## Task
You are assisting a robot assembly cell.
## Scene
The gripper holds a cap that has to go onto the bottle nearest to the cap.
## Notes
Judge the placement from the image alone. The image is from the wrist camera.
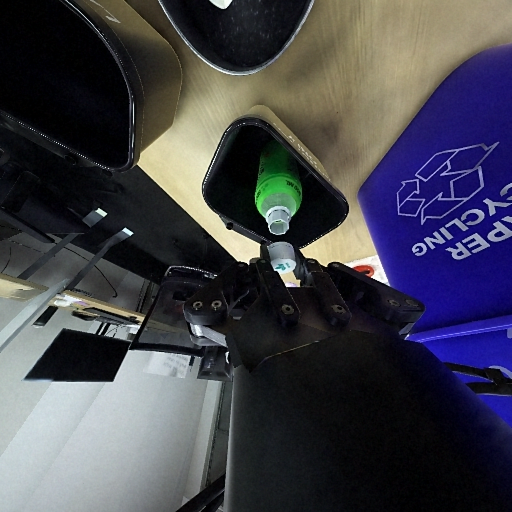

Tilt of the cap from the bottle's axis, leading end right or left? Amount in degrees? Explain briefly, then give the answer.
Leading end at (279, 250)
20 mm back along its center line: (281, 266)
If it were straight, that would be at (279, 266)
The difference has a component of 2.0 px right
At about 1.02 px/mm, that's 2.0 / 1.02 = 2.0 mm
Its rear end leans asin(2.0 / 20) = 6° that way, so its leading end points left
=> 6° left

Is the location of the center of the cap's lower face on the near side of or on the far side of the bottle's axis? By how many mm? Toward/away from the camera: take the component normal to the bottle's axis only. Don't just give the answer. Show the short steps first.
Leading end at (279, 250), bottle at (278, 227)
Gap along the axis ≈ 30.9 mm
Pushed straight on, it lands at (278, 230)
Its miss has a component of 3.4 px to the far side
Scale that way ≈ 0.63 px/mm
Offset = 3.4 / 0.63 = 5.4 mm
=> 5.4 mm to the far side

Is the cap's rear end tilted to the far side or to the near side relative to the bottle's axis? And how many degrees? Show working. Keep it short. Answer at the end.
If it were straight, the cap would be seen about 50° from end-on
It's seen about 52° from end-on
Its rear end leans 52 - 50 = 2° to the far side, so its leading end points to the near side
=> 2° to the far side
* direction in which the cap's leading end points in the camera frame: [-0.02, -0.80, 0.60]
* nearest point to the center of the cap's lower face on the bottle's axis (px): (278, 247)
